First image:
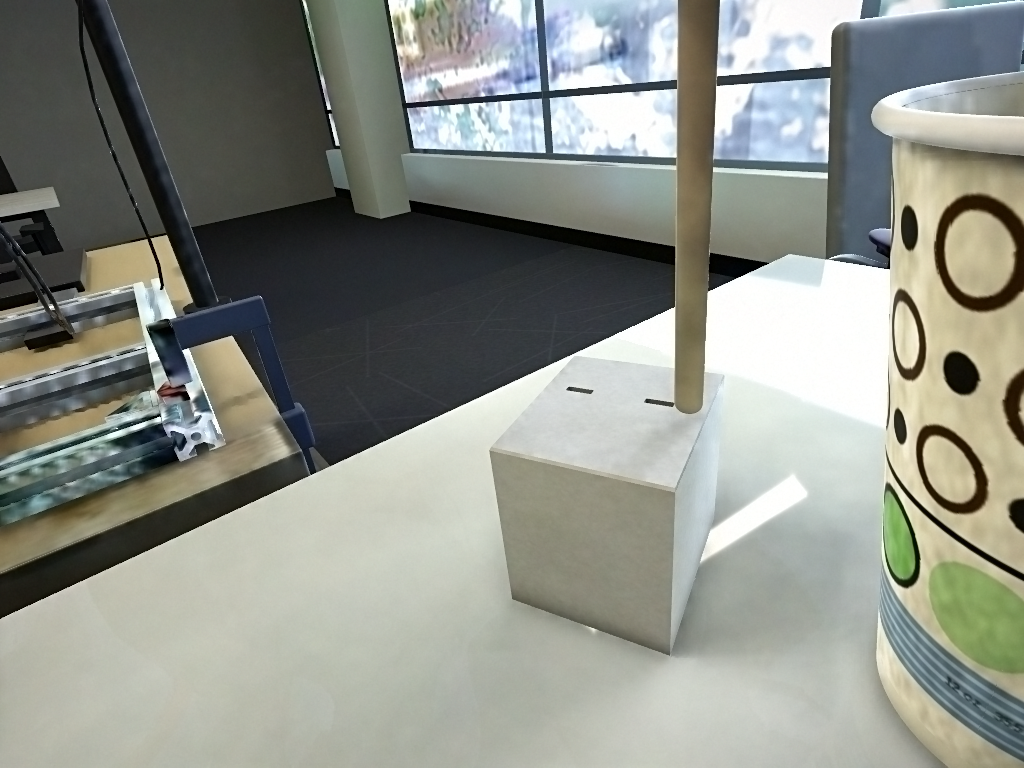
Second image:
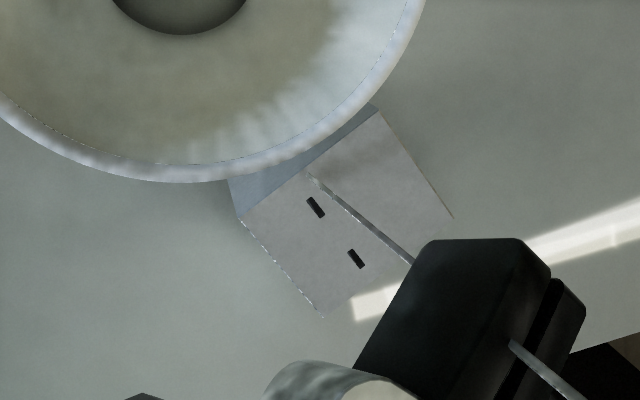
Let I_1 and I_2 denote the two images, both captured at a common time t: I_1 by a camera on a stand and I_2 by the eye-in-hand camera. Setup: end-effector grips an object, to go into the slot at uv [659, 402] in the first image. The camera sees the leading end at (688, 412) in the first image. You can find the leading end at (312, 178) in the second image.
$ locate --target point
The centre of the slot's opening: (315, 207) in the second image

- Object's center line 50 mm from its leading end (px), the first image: (693, 198)
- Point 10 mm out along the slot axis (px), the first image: (659, 366)
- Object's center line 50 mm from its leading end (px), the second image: (371, 228)
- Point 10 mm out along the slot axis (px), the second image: (322, 218)
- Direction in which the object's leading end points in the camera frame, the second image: [-0.27, -0.24, 0.93]
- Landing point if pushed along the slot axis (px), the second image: (311, 177)
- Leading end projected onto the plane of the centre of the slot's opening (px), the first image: (688, 416)

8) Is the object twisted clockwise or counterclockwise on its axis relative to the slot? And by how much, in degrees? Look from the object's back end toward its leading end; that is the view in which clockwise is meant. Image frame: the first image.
Counterclockwise, 10 deg

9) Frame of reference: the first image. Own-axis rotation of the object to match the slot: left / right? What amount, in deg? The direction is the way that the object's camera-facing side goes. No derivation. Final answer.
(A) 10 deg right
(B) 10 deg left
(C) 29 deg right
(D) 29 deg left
B

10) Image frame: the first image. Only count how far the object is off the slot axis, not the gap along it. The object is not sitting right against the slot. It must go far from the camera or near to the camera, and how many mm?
Far from the camera, by 6 mm.

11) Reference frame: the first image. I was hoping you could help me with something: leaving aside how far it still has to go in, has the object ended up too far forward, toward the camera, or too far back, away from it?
forward

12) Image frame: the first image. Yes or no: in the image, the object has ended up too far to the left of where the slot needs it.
No

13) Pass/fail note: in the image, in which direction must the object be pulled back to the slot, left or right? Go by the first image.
Left

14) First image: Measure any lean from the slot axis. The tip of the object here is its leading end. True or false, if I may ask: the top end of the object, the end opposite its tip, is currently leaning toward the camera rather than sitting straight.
True

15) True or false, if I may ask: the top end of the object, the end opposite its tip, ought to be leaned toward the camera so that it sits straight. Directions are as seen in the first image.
False

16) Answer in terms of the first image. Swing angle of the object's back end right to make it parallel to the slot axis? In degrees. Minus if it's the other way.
1
